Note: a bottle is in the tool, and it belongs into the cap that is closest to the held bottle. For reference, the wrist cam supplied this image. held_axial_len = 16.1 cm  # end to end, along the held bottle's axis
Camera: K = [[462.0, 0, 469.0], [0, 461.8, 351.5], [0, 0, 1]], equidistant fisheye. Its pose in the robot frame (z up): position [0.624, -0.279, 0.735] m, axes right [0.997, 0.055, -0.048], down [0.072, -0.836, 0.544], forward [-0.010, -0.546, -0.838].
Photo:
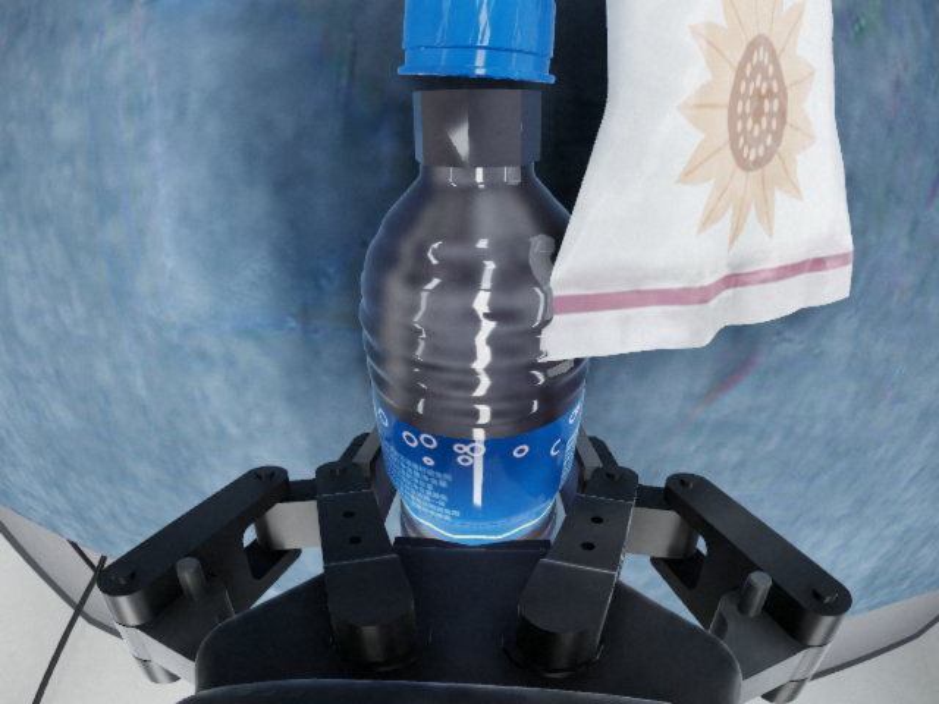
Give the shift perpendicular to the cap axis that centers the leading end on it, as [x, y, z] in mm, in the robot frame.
[-0.3, 0.0, -3.6]
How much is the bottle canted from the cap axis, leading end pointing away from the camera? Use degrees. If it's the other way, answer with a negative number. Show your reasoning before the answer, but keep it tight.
Leading end at (476, 89)
50 mm back along its center line: (477, 307)
If it were straight, that would be at (463, 305)
The difference has a component of 2.1 px toward the camera
At about 1.94 px/mm, that's 2.1 / 1.94 = 1.1 mm
Its rear end leans asin(1.1 / 50) = 1° that way, so its leading end points away from the camera
Answer: 1
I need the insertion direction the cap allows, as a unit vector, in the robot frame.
[0.00, 1.00, 0.00]
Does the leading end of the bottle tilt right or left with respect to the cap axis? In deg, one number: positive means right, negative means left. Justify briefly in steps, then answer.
Leading end at (476, 89)
50 mm back along its center line: (477, 307)
If it were straight, that would be at (463, 305)
The difference has a component of 14.2 px right
At about 4.19 px/mm, that's 14.2 / 4.19 = 3.4 mm
Its rear end leans asin(3.4 / 50) = 4° that way, so its leading end points left
Answer: -4
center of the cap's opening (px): (476, 76)
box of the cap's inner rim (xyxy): [415, 73, 535, 80]
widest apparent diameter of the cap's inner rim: 120 px
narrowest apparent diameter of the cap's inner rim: 3 px
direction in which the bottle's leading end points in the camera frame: [-0.01, -0.85, -0.53]
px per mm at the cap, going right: 4.8
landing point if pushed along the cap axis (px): (477, 75)
